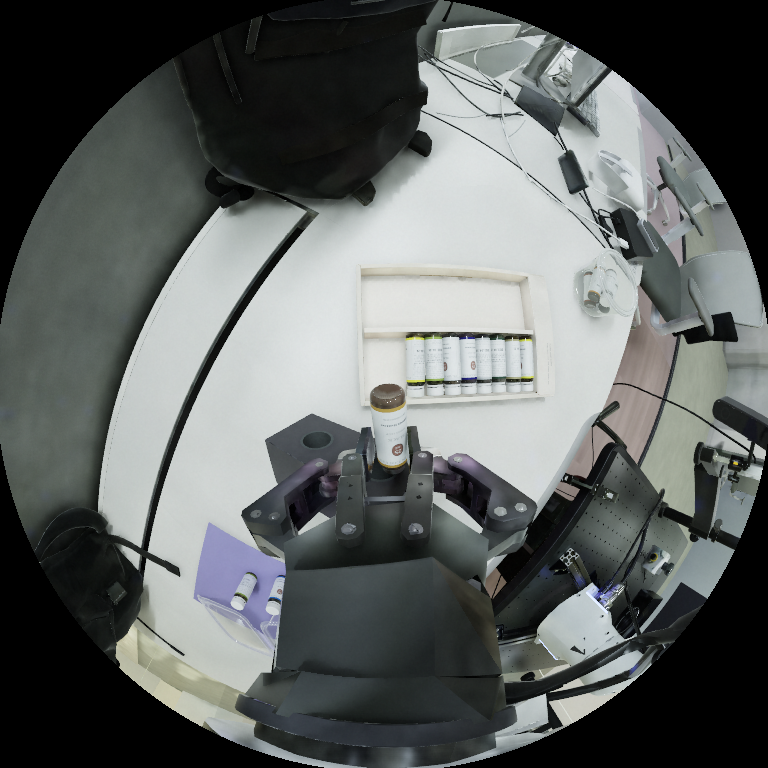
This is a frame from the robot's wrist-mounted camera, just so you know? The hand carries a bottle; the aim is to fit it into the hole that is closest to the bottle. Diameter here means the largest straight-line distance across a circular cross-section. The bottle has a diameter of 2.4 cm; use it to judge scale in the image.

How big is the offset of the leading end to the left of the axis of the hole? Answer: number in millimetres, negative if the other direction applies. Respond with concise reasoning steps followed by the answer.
Leading end at (393, 465), hole at (380, 468)
Gap along the axis ≈ 2.2 mm
Pushed straight in, it lands at (393, 467)
Its miss has a component of 13.3 px to the right
Scale that way ≈ 1.23 px/mm
Offset = 13.3 / 1.23 = 10.8 mm
Answer: -10.8

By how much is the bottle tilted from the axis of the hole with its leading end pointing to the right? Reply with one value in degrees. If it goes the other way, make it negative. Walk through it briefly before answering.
Leading end at (393, 465)
50 mm back along its center line: (389, 417)
If it were straight, that would be at (395, 412)
The difference has a component of 6.3 px to the left
At about 1.43 px/mm, that's 6.3 / 1.43 = 4.4 mm
Its rear end leans asin(4.4 / 50) = 5° that way, so its leading end points to the right
Answer: 5

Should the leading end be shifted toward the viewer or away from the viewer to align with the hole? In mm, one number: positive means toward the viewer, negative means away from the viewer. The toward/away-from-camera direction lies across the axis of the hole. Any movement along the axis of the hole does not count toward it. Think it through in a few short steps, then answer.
Leading end at (393, 465), hole at (380, 468)
Gap along the axis ≈ 2.2 mm
Pushed straight in, it lands at (393, 467)
Its miss has a component of 0.7 px away from the viewer
Scale that way ≈ 0.8 px/mm
Offset = 0.7 / 0.8 = 0.9 mm
Answer: 0.9

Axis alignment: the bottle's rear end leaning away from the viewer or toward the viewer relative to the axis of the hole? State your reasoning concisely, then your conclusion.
If it were straight, the bottle would be seen about 50° from end-on
It's seen about 42° from end-on
Its rear end leans 50 - 42 = 8° toward the viewer, so its leading end points away from the viewer
Answer: toward

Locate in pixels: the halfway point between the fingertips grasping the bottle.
(391, 438)

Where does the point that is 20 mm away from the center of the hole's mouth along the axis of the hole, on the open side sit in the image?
(380, 448)

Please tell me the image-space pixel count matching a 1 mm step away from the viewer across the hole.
0.8

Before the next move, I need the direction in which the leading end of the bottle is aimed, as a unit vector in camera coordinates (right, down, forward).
[0.08, 0.85, 0.51]
